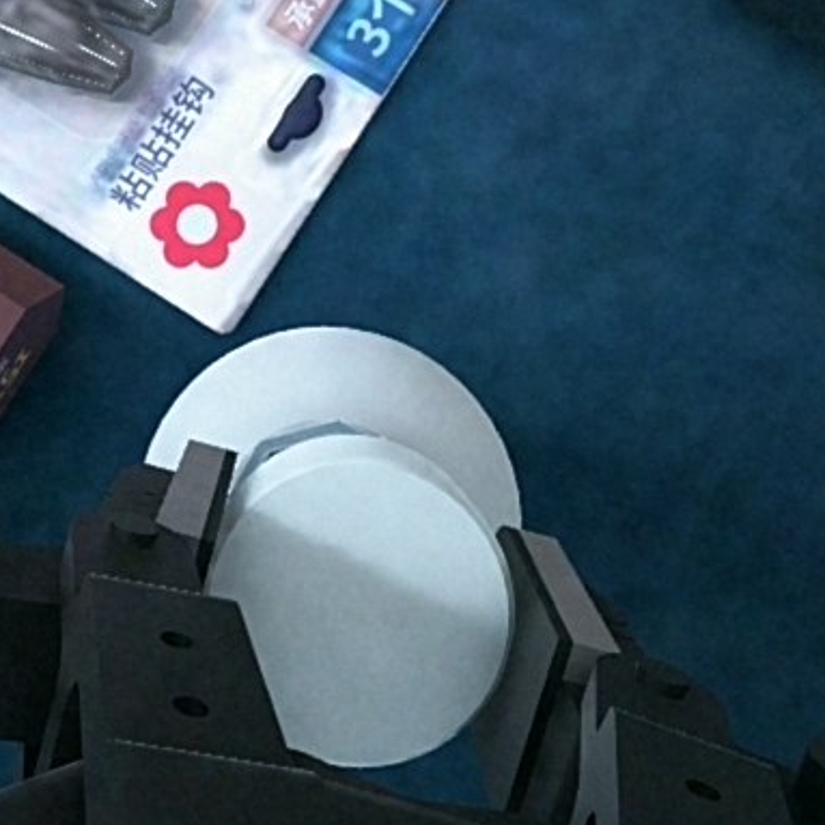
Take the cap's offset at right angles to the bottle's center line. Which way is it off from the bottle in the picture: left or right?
Right

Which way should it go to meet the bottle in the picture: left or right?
Left

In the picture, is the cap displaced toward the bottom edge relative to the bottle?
Yes

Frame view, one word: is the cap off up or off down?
down

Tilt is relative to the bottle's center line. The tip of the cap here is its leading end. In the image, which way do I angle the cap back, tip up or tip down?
Tip down

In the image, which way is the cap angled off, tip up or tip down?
Tip up

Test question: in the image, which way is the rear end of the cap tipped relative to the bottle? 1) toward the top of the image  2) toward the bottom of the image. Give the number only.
2
